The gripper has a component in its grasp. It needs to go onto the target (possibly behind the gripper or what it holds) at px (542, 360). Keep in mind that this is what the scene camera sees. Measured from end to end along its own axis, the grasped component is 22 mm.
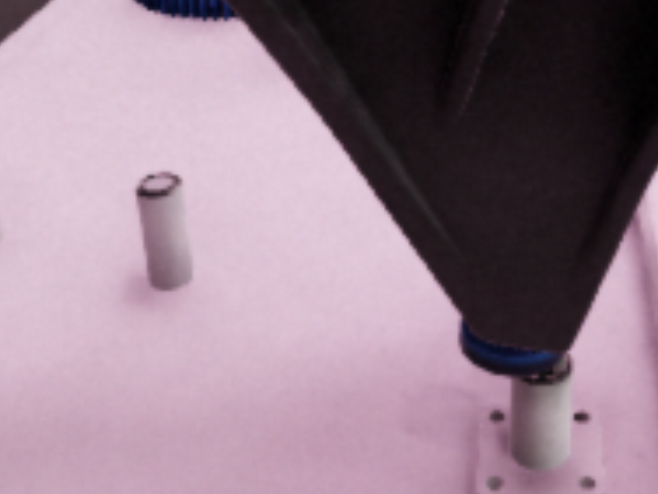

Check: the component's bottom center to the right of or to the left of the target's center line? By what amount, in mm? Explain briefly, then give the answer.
Bottom at [513, 343], target at [542, 360]
Gap along the axis ≈ 3.5 mm
Pushed straight on, it lands at [512, 364]
Its miss has a component of 29.2 px to the left
Scale that way ≈ 7.49 px/mm
Offset = 29.2 / 7.49 = 3.9 mm
Answer: 3.9 mm left

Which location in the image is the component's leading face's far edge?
[514, 310]

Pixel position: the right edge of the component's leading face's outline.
[567, 345]

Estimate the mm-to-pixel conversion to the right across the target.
7.5

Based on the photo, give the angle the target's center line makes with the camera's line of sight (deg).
50

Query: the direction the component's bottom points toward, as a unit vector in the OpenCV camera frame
[-0.05, 0.92, 0.38]

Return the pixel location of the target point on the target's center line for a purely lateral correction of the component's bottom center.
[542, 339]
